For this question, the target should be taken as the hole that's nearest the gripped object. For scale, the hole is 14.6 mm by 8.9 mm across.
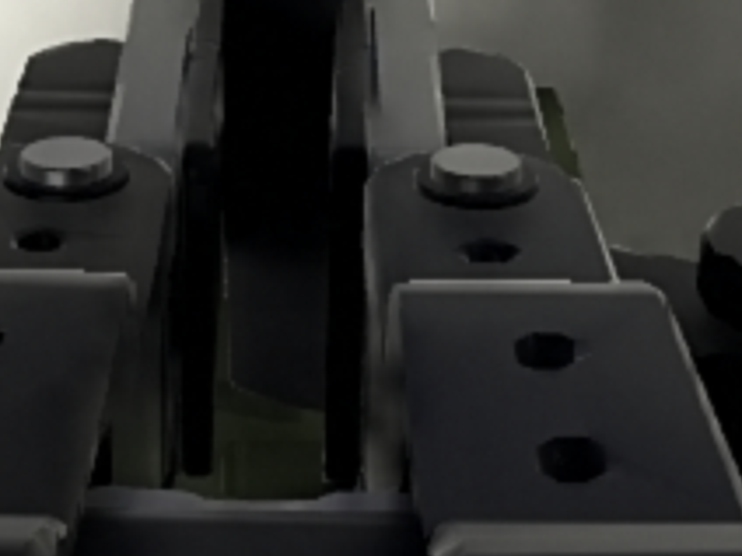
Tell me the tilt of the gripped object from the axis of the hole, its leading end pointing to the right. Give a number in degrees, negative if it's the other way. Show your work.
Leading end at (290, 402)
30 mm back along its center line: (297, 47)
If it were straight, that would be at (298, 46)
The difference has a component of 0.8 px to the left
At about 13.6 px/mm, that's 0.8 / 13.6 = 0.1 mm
Its back end leans asin(0.1 / 30) = 0° that way
Final answer: 0
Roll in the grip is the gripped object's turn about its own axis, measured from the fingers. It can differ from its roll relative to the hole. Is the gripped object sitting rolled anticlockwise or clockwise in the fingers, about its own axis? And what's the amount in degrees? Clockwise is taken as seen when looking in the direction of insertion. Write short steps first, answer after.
Across its leading end, its midline runs from (234, 387) to (348, 418)
Square in the fingers, that would run from (227, 401) to (353, 403)
So it's rolled about 26° clockwise
Final answer: clockwise, 26°
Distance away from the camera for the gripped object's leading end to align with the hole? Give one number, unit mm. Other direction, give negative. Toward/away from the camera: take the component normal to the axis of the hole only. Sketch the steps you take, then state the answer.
Leading end at (290, 402), hole at (318, 470)
Gap along the axis ≈ 1.6 mm
Pushed straight in, it lands at (290, 420)
Its miss has a component of 49.6 px further from the camera
Scale that way ≈ 6.85 px/mm
Offset = 49.6 / 6.85 = 7.2 mm
Final answer: -7.2
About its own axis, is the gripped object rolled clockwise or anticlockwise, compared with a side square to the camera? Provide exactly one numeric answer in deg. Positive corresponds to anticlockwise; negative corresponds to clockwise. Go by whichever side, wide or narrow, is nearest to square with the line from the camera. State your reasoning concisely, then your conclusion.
Across its leading end, its midline runs from (234, 387) to (348, 418)
Square to the camera, that would run from (227, 401) to (353, 403)
So it's rolled about 26° clockwise
Final answer: -26
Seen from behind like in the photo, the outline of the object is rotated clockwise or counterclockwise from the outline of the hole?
clockwise
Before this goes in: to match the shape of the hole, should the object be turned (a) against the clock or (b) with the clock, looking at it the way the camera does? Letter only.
a
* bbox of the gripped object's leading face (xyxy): [229, 379, 354, 424]
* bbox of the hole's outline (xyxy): [220, 439, 416, 503]
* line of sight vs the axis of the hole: 58°
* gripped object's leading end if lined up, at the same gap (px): (318, 452)
